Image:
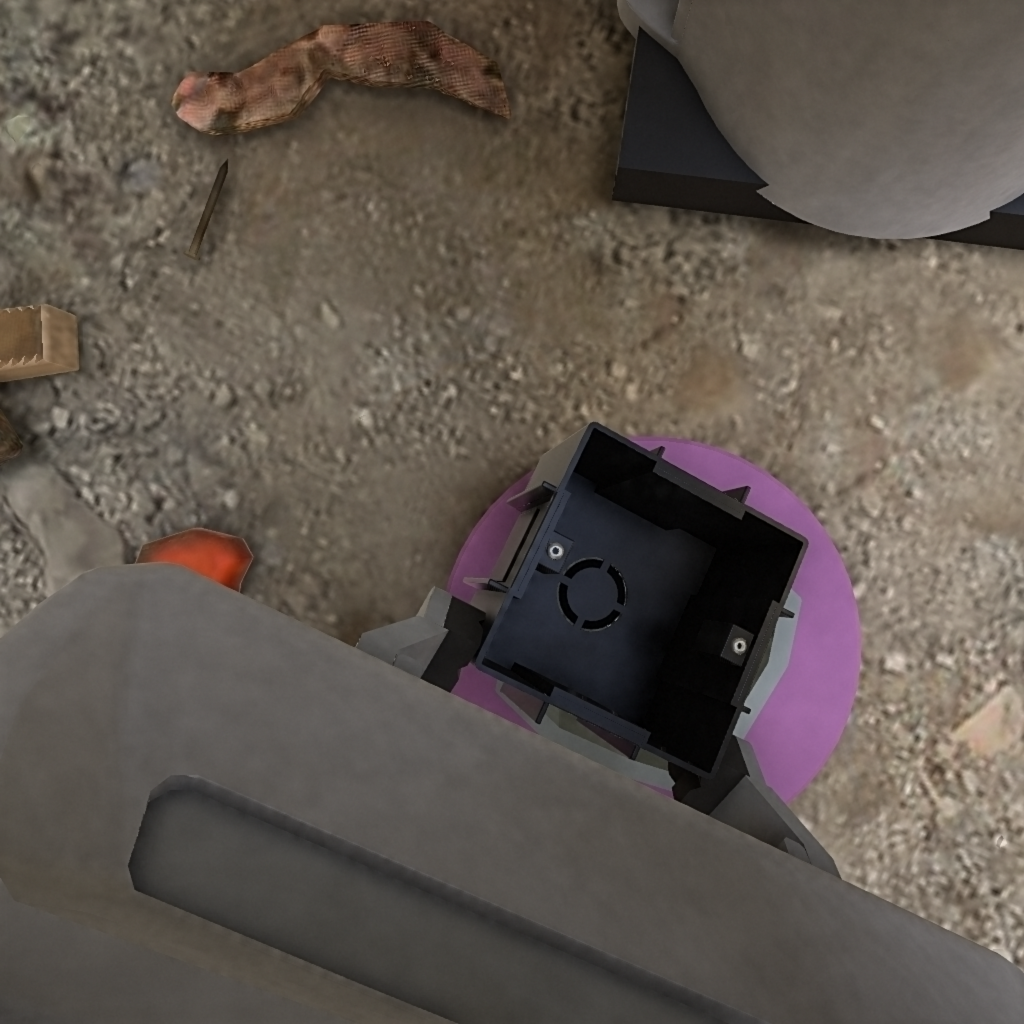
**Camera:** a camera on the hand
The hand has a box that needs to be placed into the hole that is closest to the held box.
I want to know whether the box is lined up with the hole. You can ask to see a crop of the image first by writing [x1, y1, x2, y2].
[320, 320, 930, 930]
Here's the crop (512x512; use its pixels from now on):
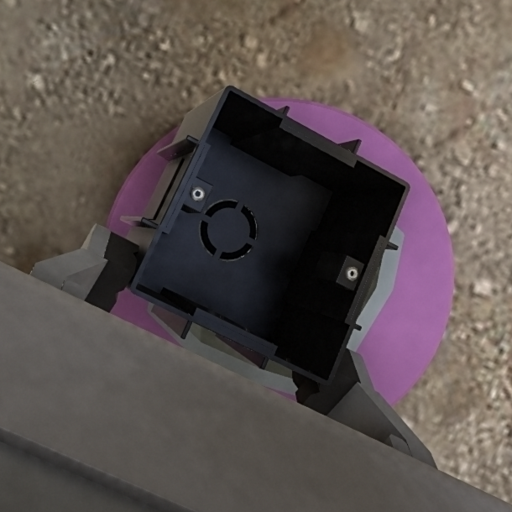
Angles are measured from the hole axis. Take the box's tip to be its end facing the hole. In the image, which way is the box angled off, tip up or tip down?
Tip down
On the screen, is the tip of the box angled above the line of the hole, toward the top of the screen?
No
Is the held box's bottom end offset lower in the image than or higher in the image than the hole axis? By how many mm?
20.0 mm higher
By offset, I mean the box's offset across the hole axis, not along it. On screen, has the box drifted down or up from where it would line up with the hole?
Up
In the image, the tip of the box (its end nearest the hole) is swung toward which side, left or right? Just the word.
left
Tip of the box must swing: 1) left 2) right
2
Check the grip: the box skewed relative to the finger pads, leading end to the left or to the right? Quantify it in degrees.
0°
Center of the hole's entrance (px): [274, 273]
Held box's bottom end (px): [227, 229]
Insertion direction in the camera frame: [0.06, -0.01, 1.00]
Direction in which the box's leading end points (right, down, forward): [-0.20, 0.09, 0.98]
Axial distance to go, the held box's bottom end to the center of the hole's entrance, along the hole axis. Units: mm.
Unclear when looking along the axis: probably 1 to 25 mm. A look from the side would settle it.
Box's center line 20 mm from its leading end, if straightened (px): [230, 237]
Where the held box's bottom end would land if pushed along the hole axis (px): [224, 222]
